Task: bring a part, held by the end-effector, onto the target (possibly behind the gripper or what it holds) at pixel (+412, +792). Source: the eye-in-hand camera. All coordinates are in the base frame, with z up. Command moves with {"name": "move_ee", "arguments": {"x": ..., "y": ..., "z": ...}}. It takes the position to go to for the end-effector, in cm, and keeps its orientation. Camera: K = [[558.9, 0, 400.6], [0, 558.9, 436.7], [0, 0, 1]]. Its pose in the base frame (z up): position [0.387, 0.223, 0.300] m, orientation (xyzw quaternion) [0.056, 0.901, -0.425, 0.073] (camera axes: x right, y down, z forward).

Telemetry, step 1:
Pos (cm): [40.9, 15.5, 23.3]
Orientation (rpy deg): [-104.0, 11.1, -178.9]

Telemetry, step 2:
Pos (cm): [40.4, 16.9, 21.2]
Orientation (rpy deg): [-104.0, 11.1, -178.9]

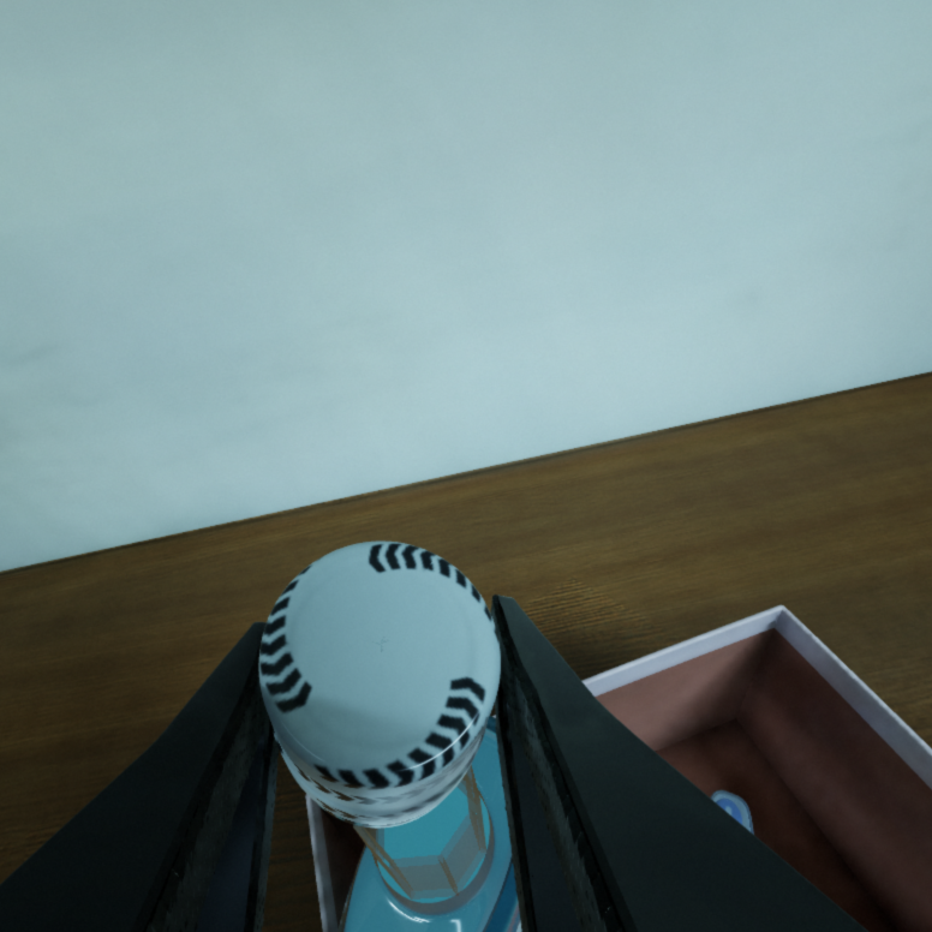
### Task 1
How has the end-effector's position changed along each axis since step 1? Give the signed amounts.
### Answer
[-0.5, 1.4, -2.1]

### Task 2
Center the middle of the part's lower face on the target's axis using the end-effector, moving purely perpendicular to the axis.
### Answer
{"name": "move_ee", "arguments": {"x": 40.4, "y": 17.1, "z": 21.2}}

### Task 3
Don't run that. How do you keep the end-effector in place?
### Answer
{"name": "move_ee", "arguments": {"x": 40.4, "y": 16.9, "z": 21.2}}

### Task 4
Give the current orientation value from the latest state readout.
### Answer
[-104.0, 11.1, -178.9]
